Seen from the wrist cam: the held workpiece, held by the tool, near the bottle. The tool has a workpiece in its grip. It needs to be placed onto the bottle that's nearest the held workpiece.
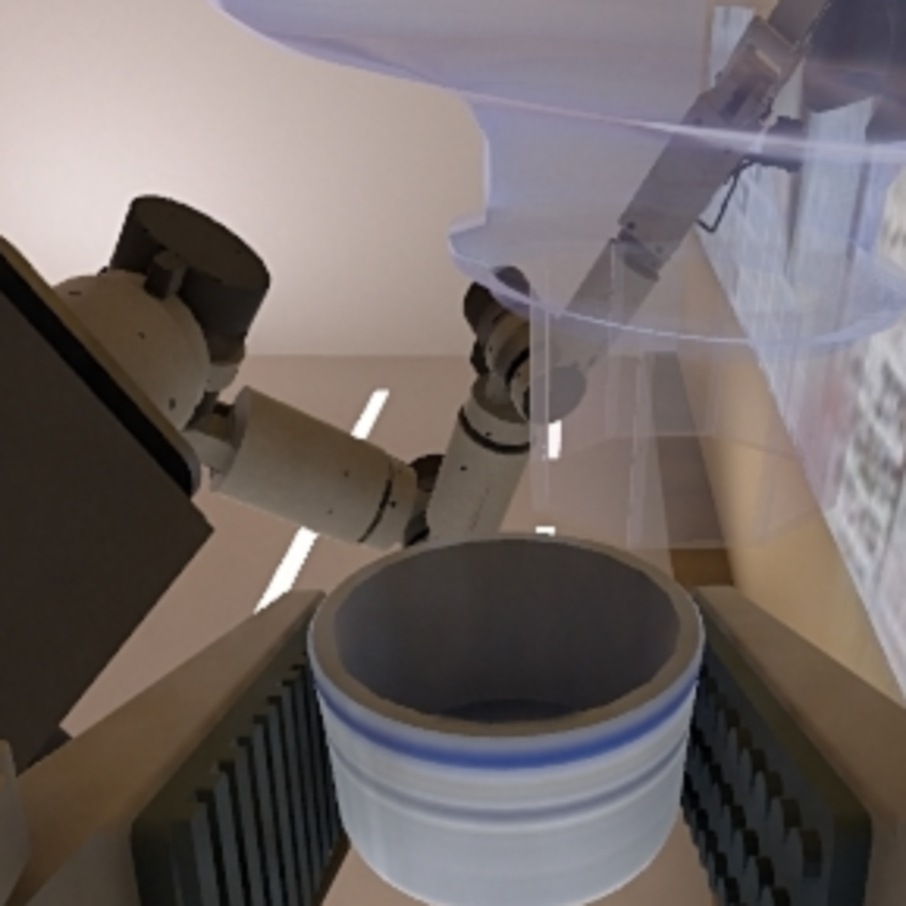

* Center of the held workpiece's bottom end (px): [505, 618]
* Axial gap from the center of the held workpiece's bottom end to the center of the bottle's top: 6.9 mm
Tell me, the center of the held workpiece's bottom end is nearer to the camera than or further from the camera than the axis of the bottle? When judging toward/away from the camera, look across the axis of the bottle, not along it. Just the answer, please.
Nearer
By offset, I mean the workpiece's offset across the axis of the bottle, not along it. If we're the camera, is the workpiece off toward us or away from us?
toward us
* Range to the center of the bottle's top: 9.2 cm
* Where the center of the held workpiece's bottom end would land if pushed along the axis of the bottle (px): [503, 544]
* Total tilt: 1°
